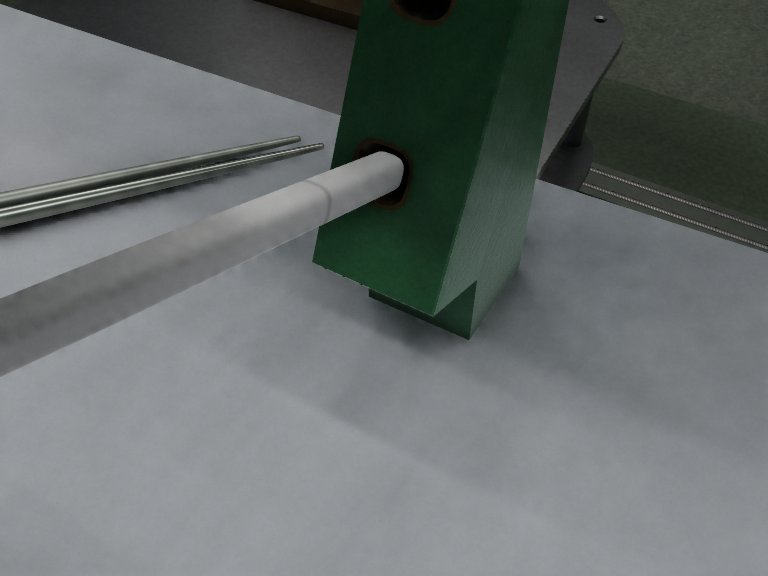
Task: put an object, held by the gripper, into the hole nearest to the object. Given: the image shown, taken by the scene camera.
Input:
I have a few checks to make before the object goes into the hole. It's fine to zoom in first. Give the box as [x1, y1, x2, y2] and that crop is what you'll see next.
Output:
[290, 70, 500, 280]
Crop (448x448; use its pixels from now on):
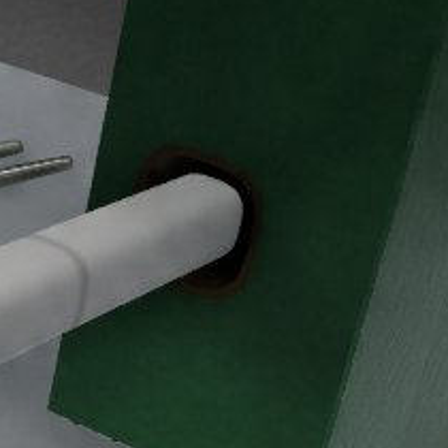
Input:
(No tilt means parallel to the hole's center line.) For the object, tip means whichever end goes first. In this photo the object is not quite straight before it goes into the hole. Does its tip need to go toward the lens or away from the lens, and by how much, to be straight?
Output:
Away from the lens, 2.2°
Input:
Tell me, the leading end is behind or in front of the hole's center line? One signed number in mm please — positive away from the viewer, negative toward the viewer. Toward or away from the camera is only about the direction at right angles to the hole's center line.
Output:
-4
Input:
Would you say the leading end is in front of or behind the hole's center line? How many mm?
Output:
in front, 4 mm
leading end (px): (210, 213)
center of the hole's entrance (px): (193, 223)
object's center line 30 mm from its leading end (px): (19, 295)
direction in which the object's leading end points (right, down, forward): [0.48, -0.33, 0.81]
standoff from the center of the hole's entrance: 4 mm
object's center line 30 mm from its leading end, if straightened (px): (29, 287)
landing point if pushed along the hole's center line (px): (229, 205)
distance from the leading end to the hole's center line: 4 mm
